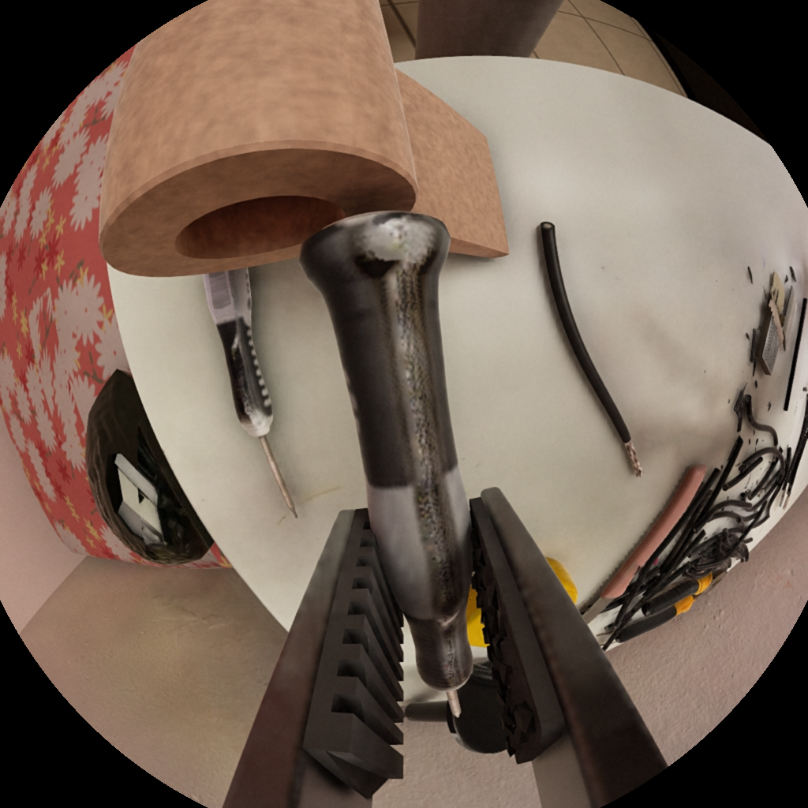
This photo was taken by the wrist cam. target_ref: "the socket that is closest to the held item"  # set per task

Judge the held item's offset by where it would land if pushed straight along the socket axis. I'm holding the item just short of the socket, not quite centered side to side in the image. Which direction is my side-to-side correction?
Leftward.
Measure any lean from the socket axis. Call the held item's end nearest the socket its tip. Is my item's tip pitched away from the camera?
Yes.
